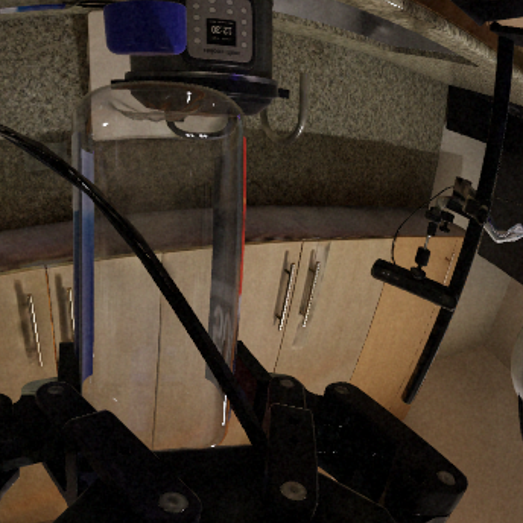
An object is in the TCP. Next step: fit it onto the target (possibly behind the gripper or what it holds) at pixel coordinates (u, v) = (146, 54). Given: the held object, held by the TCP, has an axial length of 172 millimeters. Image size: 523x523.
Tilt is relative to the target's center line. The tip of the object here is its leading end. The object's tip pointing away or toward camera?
away
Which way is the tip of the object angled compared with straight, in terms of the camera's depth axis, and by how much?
Away from the camera, 20°
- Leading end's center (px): [156, 99]
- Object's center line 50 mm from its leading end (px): [157, 226]
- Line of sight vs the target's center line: 87 degrees
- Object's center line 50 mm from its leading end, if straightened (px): [157, 219]
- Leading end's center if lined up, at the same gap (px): [148, 98]
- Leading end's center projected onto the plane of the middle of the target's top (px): [155, 53]
